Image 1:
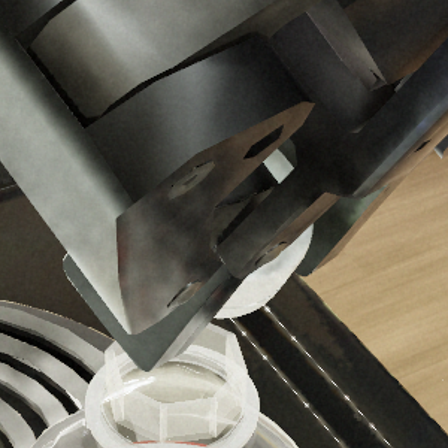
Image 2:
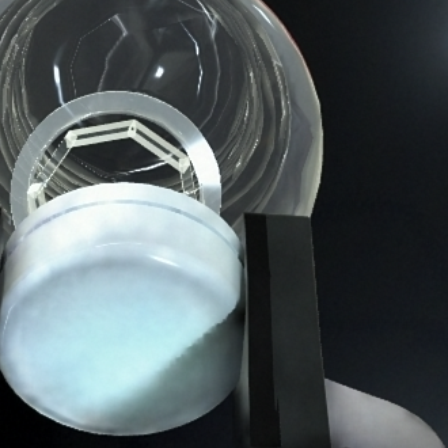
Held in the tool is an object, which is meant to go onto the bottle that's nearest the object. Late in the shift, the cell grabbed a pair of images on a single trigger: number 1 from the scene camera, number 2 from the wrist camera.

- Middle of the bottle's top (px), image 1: [176, 360]
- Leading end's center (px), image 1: [203, 236]
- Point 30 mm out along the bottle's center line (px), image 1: [180, 216]
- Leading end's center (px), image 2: [123, 281]
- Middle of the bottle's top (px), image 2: [114, 212]
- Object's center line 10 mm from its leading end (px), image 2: [119, 340]
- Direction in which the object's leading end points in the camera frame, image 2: [0.08, -0.58, 0.81]
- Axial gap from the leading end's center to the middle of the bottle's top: 26.5 mm
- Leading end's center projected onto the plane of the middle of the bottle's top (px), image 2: [130, 234]
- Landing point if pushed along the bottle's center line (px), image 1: [198, 362]
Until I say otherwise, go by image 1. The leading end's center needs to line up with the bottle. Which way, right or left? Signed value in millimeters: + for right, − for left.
-3.6
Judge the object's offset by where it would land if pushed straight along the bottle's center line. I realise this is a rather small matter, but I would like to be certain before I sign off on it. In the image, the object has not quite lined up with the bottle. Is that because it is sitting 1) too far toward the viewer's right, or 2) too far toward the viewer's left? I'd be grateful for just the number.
1
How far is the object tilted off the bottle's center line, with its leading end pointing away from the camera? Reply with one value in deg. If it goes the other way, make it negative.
19
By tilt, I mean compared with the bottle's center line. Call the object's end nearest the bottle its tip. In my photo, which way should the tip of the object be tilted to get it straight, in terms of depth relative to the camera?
Toward the camera
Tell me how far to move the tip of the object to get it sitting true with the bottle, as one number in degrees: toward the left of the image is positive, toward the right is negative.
-18°
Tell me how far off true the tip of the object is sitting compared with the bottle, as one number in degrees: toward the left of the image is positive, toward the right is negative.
18°
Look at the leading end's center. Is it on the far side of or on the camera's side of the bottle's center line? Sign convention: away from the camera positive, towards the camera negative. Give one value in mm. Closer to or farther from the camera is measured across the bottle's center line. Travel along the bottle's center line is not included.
-0.3
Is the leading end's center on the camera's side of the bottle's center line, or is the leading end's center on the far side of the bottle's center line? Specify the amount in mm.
Camera's side, 0.3 mm
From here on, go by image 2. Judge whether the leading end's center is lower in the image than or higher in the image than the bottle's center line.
Lower
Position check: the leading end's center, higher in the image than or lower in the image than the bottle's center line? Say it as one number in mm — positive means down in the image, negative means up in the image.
2.9
